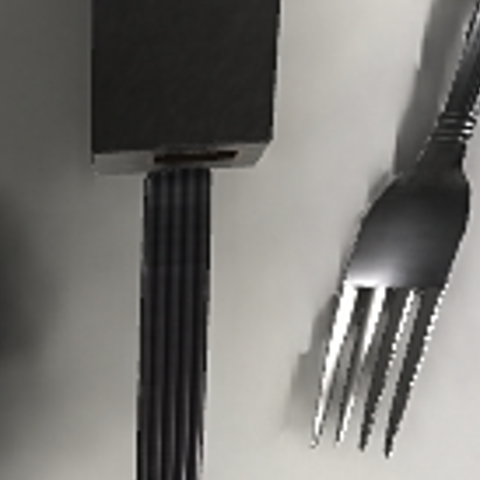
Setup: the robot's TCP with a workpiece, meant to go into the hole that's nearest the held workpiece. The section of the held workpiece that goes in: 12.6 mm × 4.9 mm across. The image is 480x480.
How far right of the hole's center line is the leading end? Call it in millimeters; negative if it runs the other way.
-2.8

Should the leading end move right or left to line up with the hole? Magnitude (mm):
right, 2.8 mm

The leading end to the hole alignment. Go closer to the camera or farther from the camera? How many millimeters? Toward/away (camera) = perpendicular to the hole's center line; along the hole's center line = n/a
Hard to tell from this view: probably between 6.0 mm closer and 5.0 mm farther. I'd look again from closer, or from another side.

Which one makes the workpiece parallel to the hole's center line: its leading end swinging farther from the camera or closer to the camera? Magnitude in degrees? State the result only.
0°

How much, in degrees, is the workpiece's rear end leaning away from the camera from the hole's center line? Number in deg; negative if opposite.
0

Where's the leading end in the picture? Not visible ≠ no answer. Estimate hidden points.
(178, 170)

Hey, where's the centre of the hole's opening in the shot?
(194, 157)

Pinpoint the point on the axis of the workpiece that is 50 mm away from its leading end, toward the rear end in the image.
(168, 453)

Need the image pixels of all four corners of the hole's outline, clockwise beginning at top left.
(153, 155), (239, 149), (234, 159), (152, 164)

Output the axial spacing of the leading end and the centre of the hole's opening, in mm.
1.3 mm

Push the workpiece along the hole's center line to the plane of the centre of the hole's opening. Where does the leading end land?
(178, 162)

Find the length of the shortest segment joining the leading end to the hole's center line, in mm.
4.0 mm

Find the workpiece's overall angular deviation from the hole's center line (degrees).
0°
